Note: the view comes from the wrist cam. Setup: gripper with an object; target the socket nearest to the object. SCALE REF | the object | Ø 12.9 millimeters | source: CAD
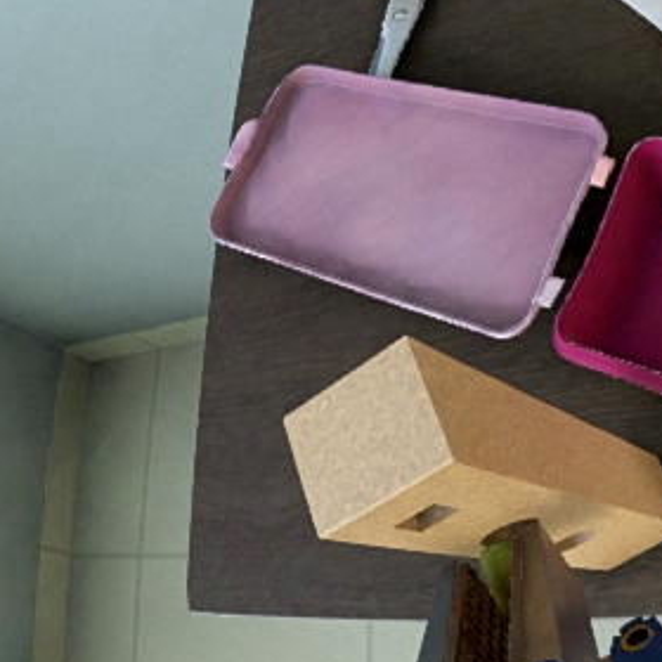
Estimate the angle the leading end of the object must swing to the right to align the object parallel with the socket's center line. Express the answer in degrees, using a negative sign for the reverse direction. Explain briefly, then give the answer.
Leading end at (502,546)
10 mm back along its center line: (517,583)
If it were straight, that would be at (517,583)
The difference has a component of 0.4 px to the left
At about 4.21 px/mm, that's 0.4 / 4.21 = 0.1 mm
Its back end leans asin(0.1 / 10) = 1° that way, so its leading end points to the right
So: -1
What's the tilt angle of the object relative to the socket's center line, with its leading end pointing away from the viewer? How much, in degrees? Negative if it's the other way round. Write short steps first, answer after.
If it were straight, the object would be seen about 75° from end-on
It's seen about 75° from end-on
Its back end leans 75 - 75 = 0°
So: 0
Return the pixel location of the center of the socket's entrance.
(510,532)
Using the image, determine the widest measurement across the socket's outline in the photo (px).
64
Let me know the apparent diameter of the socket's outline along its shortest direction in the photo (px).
17
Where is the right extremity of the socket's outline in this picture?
(540,520)
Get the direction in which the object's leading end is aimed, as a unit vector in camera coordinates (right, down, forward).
[-0.34, -0.80, 0.50]
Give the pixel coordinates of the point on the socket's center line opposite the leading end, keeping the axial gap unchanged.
(512,537)
